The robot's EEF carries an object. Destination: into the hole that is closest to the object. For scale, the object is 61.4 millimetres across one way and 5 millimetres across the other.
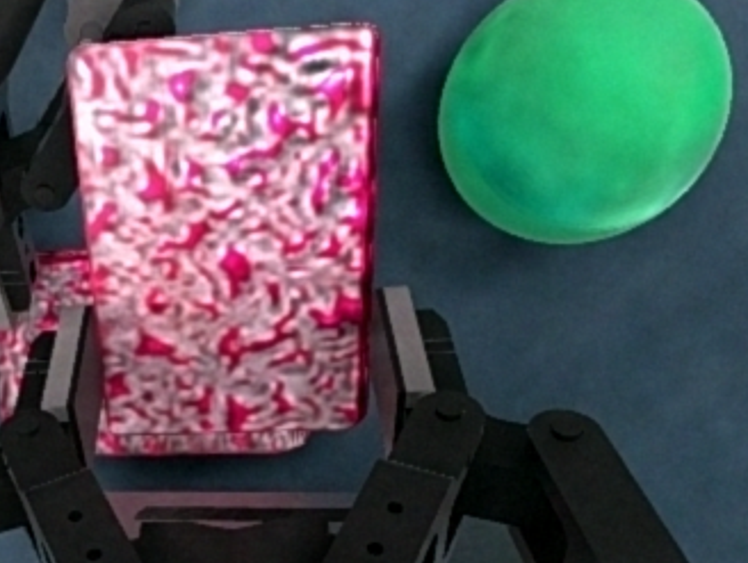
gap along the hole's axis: 25.2 mm
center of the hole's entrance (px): [257, 514]
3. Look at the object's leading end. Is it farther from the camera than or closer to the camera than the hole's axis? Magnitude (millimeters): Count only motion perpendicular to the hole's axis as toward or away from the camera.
closer, 1.7 mm
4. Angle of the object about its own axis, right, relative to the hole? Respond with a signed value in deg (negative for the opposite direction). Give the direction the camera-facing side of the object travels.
2.3
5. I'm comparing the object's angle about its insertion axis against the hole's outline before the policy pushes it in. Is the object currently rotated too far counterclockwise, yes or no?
Yes.
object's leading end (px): [237, 431]
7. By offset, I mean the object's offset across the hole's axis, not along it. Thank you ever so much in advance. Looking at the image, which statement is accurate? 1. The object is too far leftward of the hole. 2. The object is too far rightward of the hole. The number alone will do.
1
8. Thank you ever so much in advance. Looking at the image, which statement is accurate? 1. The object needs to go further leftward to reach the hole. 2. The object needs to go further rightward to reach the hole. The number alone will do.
2
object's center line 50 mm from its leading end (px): [229, 229]
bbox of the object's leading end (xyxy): [115, 422, 361, 438]
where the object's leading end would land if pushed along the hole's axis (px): [239, 518]
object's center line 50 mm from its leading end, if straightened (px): [230, 228]
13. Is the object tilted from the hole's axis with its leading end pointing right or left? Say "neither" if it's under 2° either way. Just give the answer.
neither
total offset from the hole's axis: 4.7 mm
